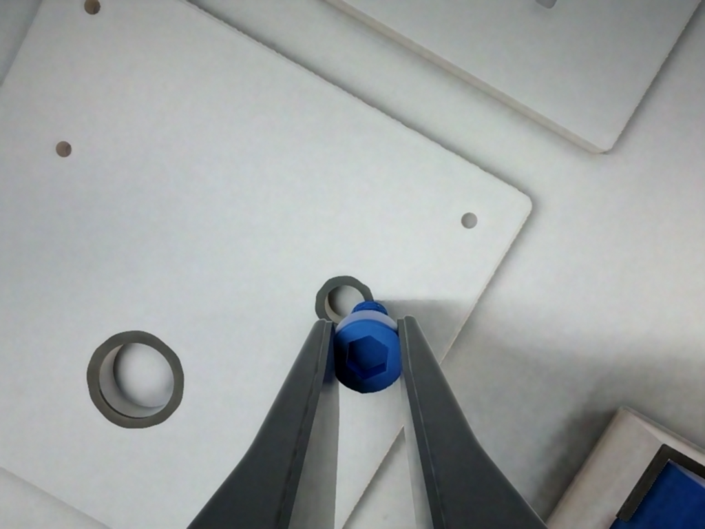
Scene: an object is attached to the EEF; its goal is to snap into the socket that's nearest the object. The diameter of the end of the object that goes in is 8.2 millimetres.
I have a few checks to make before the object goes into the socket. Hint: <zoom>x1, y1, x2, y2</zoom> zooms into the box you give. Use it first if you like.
<zoom>280, 260, 430, 410</zoom>
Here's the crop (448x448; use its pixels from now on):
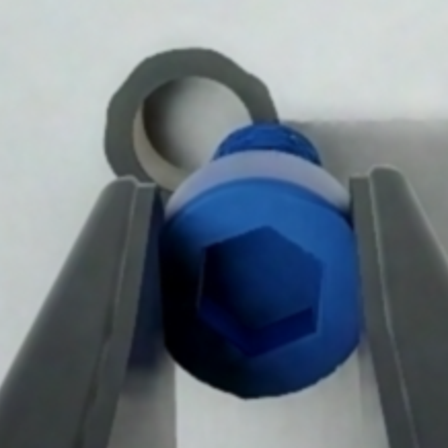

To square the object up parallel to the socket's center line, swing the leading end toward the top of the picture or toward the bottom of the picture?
down

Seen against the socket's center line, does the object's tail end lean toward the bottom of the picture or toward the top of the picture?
down

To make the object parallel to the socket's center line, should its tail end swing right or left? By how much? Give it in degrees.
0°

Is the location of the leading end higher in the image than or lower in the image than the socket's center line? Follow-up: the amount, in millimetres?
lower, 3 mm
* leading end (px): [265, 177]
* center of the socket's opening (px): [192, 137]
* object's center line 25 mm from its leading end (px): [260, 274]
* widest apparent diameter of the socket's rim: 123 px
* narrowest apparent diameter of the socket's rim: 119 px
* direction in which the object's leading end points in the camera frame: [0.04, -0.14, 0.99]
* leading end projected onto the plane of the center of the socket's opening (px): [266, 174]
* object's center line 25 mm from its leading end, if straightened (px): [259, 259]
